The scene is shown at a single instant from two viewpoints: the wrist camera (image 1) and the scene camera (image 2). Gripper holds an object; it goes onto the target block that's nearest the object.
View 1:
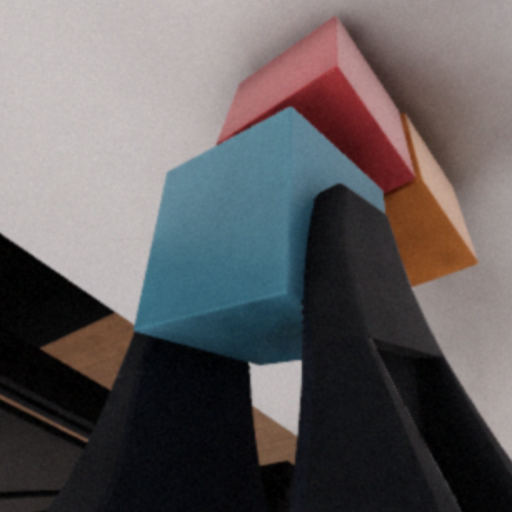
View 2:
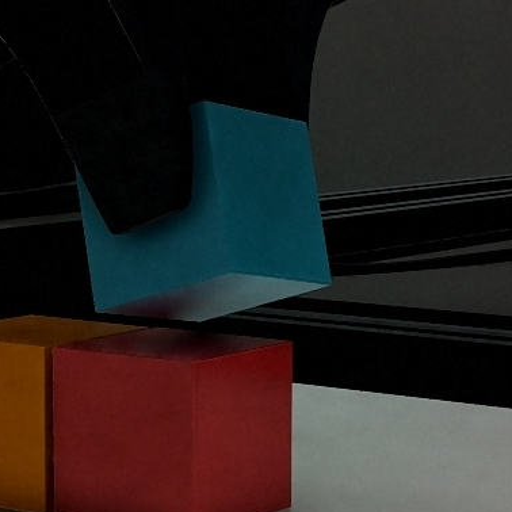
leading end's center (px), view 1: (277, 180)
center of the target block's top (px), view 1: (315, 162)
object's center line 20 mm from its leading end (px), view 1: (273, 251)
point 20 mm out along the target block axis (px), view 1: (312, 210)
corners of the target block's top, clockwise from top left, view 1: (212, 145), (337, 64), (417, 179), (299, 235)
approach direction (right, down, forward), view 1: [0.09, -0.62, 0.78]
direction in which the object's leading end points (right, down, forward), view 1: [0.04, -0.85, 0.53]
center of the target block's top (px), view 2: (173, 343)
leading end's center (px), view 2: (214, 298)
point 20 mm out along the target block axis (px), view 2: (173, 257)
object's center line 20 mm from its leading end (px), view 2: (202, 215)
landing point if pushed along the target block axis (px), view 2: (214, 342)
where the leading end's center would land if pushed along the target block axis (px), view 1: (280, 158)
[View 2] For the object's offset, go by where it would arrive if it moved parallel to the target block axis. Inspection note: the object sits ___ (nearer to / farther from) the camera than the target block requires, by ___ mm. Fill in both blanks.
Farther from, 1.8 mm
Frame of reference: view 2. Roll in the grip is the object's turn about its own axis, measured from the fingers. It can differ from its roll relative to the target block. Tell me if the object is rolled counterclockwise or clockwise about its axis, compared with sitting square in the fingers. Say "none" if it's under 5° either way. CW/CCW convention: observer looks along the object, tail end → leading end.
none
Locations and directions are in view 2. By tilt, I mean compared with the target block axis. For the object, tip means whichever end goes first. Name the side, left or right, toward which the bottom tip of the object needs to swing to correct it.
left
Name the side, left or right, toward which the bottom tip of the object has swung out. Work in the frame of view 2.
right
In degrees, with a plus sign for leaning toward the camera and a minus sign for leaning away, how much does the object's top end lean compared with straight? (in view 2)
-18°
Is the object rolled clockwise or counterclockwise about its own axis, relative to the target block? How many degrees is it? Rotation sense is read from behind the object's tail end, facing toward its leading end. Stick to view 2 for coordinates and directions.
0°
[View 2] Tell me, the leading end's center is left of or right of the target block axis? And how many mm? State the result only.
right, 9.5 mm
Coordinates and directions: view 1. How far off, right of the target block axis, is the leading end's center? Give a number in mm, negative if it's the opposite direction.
-9.6
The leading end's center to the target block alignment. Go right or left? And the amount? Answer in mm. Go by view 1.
right, 9.6 mm
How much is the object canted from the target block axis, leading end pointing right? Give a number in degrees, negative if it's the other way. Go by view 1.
-4
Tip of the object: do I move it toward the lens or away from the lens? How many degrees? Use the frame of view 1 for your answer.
Away from the lens, 19°
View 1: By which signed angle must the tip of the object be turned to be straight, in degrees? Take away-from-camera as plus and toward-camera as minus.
+19°
